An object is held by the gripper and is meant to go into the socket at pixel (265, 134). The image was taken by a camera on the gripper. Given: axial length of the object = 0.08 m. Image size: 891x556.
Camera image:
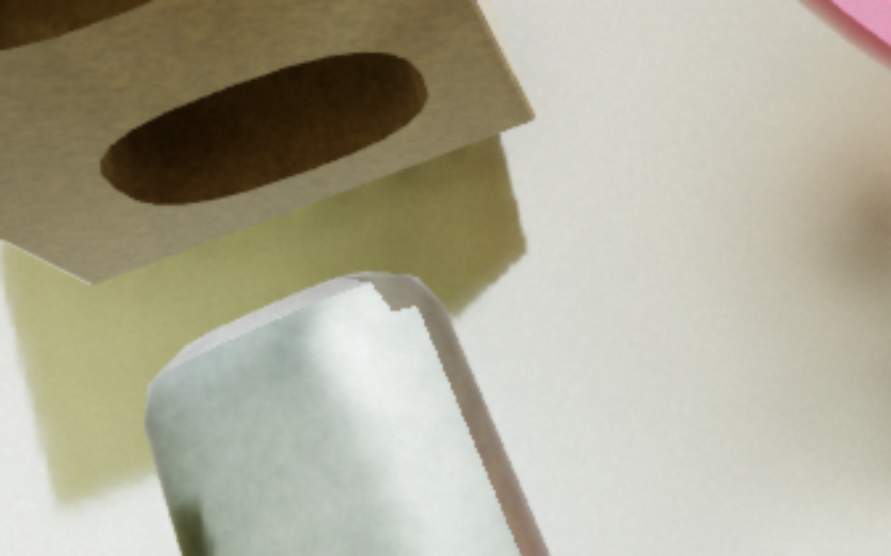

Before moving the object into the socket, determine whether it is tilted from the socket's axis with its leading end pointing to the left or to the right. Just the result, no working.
left

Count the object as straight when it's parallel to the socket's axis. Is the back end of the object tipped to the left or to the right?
right

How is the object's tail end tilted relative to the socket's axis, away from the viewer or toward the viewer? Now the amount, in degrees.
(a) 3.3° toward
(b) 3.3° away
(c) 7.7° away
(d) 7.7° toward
c

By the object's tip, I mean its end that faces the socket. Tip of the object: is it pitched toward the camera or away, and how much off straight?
Toward, 7.7°

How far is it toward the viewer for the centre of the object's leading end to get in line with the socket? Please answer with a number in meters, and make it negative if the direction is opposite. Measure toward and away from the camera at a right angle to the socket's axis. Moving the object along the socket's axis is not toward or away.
0.020

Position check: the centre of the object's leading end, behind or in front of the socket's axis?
behind
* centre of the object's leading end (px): [277, 315]
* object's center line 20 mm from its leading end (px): [327, 452]
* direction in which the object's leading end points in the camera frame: [-0.35, -0.84, 0.41]

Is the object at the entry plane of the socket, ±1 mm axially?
no
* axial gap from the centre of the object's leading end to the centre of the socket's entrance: 0.019 m
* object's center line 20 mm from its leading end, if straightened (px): [307, 455]
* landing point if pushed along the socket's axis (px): [253, 199]
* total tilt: 10.8°
